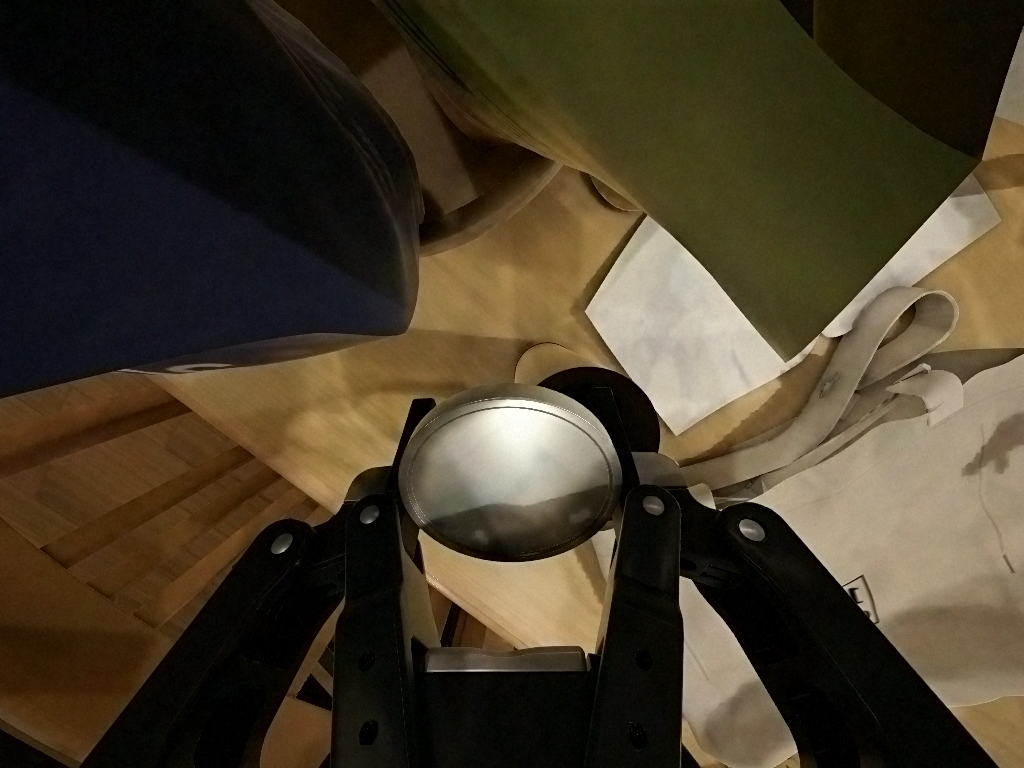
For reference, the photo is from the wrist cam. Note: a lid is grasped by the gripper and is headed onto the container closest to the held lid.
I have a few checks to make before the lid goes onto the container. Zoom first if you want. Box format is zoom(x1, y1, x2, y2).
zoom(390, 260, 820, 690)
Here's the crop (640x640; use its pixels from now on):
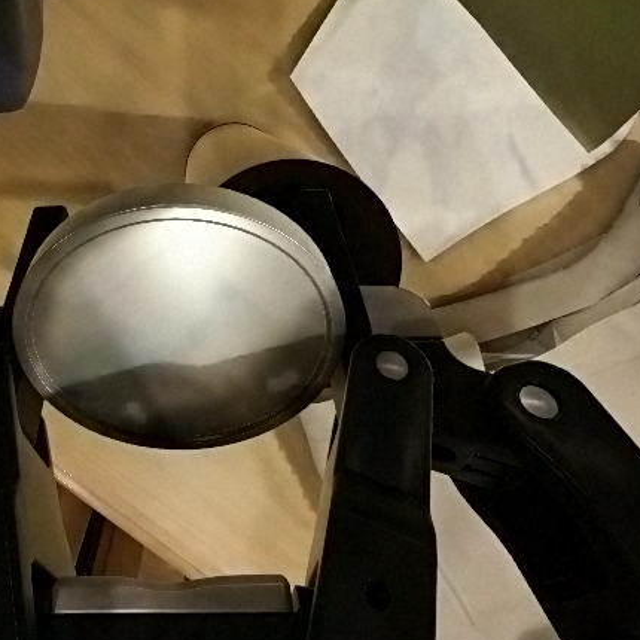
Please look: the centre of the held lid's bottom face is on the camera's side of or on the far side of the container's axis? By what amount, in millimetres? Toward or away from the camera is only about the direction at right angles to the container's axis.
camera's side, 8.6 mm
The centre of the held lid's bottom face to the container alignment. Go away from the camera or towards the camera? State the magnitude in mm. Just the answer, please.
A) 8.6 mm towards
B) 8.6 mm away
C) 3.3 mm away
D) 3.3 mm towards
B
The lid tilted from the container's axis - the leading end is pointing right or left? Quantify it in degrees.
right, 4°
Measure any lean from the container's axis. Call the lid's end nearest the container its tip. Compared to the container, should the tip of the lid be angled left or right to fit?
Left.
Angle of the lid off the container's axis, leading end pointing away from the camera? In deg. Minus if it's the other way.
-18
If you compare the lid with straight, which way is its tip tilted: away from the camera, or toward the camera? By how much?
Toward the camera, 18 degrees
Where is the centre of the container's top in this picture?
(290, 269)
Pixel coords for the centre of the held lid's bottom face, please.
(179, 318)
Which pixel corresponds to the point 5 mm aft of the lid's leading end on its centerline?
(178, 338)
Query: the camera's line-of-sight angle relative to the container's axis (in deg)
23°
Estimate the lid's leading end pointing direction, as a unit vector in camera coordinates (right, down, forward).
[0.01, -0.47, 0.88]
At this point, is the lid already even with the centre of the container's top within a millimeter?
no
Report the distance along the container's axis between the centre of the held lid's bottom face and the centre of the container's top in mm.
31.2 mm
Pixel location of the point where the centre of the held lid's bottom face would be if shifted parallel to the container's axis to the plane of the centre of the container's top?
(182, 262)
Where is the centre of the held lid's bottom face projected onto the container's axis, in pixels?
(324, 327)
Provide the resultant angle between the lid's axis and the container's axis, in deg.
18°
